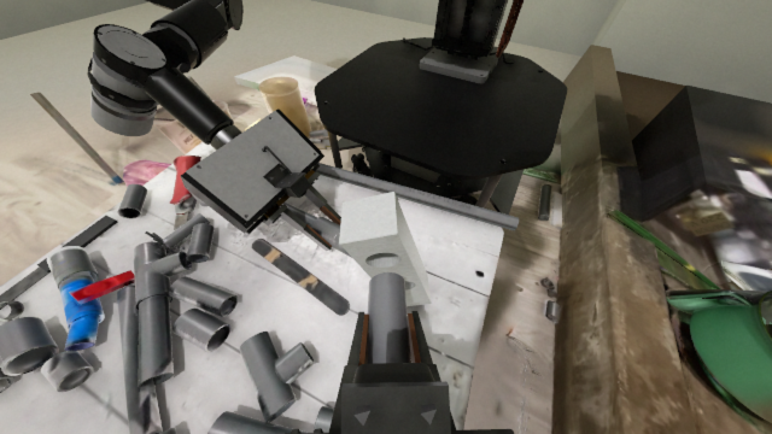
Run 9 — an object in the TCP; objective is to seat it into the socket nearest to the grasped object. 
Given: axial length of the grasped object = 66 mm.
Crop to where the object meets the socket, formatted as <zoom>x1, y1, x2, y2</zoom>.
<zoom>270, 220, 430, 380</zoom>
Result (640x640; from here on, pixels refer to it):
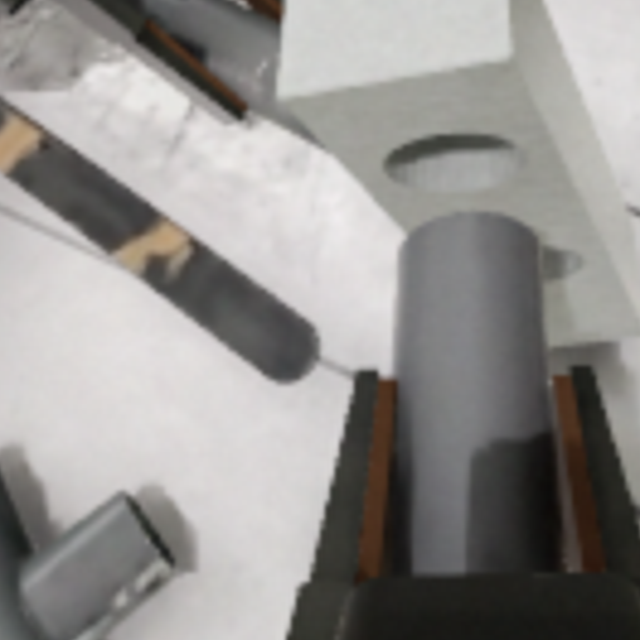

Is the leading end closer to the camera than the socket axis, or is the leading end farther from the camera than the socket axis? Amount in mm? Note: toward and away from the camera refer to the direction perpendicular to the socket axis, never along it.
Unclear from this view: probably between 5.0 mm closer and 5.0 mm farther. A closer look or another angle would help.

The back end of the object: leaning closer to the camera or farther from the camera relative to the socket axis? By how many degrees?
closer, 15°

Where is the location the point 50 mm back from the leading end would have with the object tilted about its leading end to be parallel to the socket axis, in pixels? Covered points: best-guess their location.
[481, 543]

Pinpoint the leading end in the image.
[469, 253]

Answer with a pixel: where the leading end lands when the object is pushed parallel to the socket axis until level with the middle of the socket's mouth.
[466, 171]

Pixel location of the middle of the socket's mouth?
[455, 164]

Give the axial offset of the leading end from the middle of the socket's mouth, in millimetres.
17.6 mm

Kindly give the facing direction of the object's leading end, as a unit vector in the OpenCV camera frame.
[-0.02, -0.63, 0.78]

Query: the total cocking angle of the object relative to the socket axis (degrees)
15°
